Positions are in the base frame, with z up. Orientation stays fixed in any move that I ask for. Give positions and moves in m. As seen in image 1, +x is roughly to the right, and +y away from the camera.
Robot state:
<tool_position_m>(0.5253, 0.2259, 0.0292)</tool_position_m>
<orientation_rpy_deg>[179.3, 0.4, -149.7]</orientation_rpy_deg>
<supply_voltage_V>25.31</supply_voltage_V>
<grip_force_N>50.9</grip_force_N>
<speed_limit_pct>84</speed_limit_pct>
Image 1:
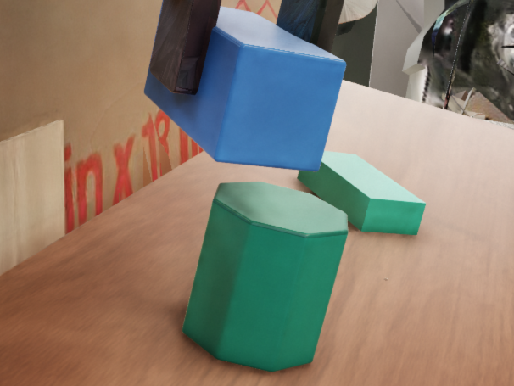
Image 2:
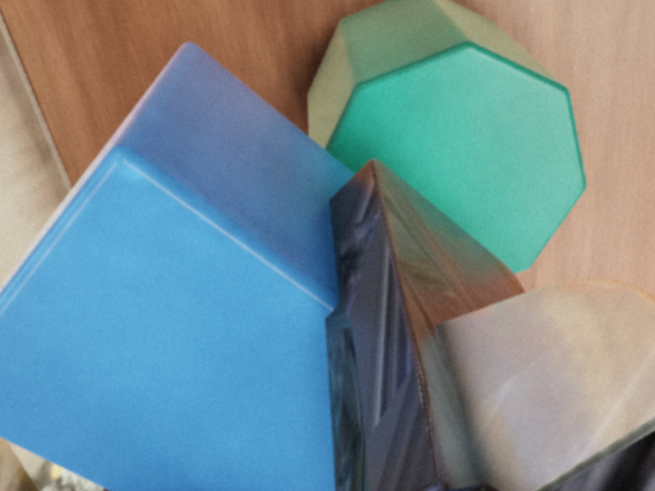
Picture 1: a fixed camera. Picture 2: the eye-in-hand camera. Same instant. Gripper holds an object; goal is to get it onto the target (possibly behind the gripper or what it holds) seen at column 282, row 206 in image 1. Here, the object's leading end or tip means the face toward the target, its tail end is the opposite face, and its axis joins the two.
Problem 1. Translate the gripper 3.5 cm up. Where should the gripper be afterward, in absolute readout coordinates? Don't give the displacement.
(0.5253, 0.2259, 0.0642)

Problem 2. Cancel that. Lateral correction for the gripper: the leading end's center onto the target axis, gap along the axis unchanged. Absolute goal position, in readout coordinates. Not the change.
(0.5454, 0.2246, 0.0292)
